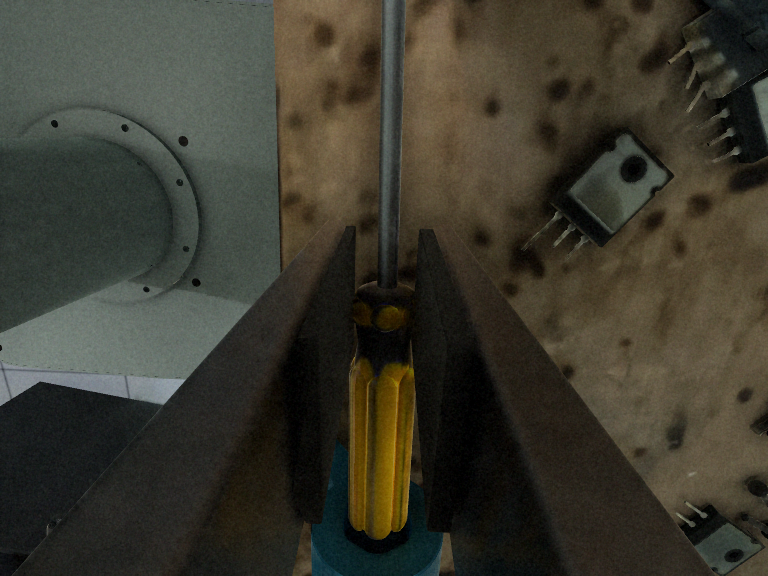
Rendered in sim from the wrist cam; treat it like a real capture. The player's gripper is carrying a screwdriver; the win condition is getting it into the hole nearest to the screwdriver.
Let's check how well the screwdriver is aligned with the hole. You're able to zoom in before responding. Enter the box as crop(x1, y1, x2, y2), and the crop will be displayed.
crop(210, 266, 520, 576)
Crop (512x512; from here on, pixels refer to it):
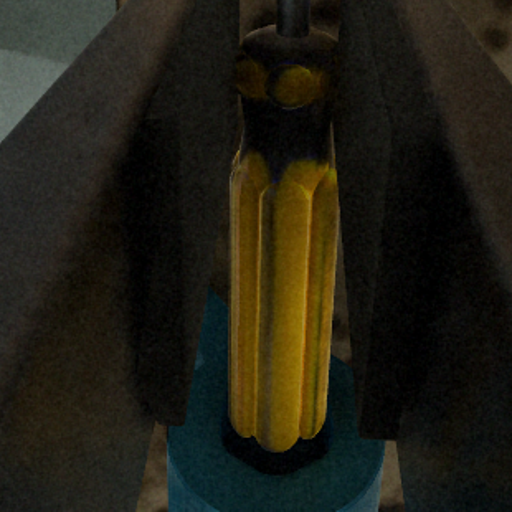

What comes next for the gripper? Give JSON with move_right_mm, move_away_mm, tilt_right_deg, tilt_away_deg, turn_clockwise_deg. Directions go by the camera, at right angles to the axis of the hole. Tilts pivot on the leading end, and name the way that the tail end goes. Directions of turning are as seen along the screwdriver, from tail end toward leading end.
{"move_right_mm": 0.0, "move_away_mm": -0.1, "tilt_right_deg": 1, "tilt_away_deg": 0, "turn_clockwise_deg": 0}
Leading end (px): (276, 414)
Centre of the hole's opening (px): (276, 419)
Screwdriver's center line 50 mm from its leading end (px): (285, 152)
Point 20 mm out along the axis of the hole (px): (280, 324)
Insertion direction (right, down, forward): [-0.04, 0.95, 0.32]
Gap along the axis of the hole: 0.0009 m
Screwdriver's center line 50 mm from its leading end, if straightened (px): (288, 153)
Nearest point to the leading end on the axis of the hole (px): (276, 415)
